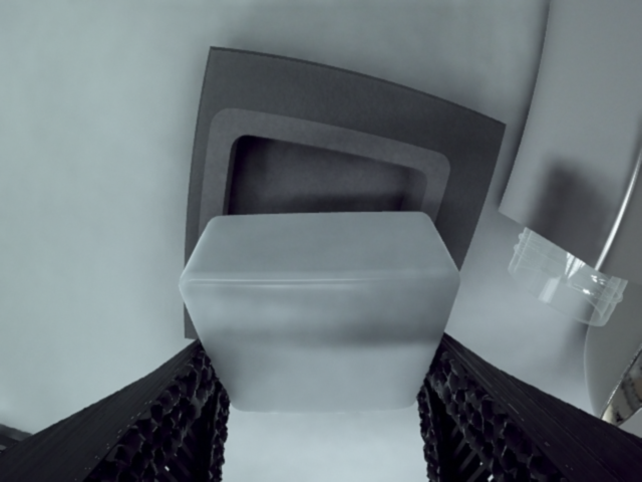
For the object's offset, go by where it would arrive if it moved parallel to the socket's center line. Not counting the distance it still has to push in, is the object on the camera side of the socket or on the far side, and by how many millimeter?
On the far side, 13 mm.
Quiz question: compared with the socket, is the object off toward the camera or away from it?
Away from it
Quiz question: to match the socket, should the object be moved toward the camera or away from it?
Toward it
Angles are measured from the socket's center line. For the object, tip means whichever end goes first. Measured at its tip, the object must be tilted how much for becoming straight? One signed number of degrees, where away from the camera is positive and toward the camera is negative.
+10°
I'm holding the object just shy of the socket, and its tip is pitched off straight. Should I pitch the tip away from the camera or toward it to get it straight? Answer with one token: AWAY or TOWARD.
AWAY
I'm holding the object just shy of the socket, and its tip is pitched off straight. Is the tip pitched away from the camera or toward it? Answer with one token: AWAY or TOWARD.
TOWARD
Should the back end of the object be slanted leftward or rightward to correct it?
It should be slanted rightward.
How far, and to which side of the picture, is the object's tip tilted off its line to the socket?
9° to the right
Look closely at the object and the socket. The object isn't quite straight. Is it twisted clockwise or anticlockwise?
anticlockwise
